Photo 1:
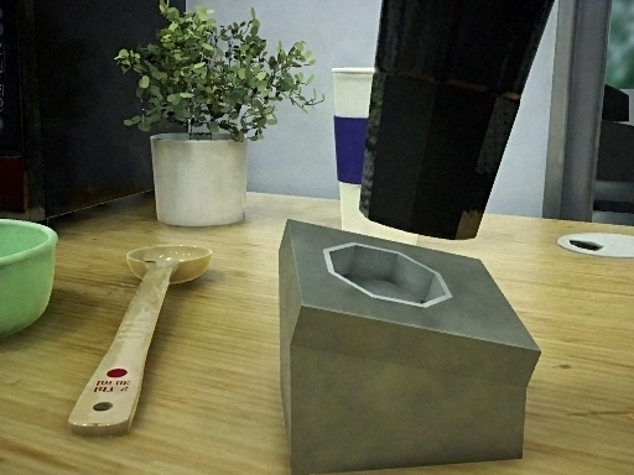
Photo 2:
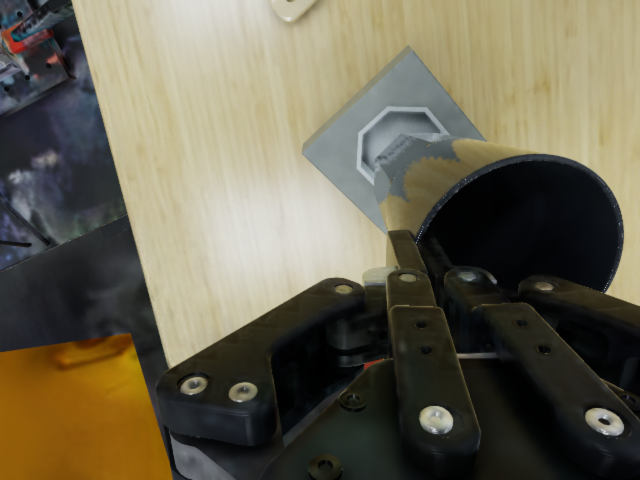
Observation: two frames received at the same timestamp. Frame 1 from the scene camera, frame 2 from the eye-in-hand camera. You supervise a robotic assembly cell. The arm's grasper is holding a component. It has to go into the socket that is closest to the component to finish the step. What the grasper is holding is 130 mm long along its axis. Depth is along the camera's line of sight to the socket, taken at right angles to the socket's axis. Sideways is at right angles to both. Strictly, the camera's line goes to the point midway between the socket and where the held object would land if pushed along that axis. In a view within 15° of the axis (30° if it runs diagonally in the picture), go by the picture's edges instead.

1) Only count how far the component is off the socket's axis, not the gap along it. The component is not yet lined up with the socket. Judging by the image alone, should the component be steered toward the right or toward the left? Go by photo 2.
Toward the left

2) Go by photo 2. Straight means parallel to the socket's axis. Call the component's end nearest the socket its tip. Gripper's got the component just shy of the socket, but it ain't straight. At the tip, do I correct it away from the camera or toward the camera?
Toward

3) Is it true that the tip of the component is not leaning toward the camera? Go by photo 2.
Yes

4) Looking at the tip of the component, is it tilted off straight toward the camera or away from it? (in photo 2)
Away

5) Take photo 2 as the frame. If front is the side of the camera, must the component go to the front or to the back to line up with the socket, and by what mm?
To the front, 6 mm.

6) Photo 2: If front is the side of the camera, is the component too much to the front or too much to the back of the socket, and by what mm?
Too much to the back, 6 mm.

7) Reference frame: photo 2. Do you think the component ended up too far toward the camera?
No

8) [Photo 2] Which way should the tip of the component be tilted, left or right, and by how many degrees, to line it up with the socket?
Right, 10 degrees

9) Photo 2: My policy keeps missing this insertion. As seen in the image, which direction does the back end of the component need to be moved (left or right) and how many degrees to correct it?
Left, 10 degrees

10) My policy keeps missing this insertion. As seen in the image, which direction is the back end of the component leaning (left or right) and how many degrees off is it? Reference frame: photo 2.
Right, 10 degrees
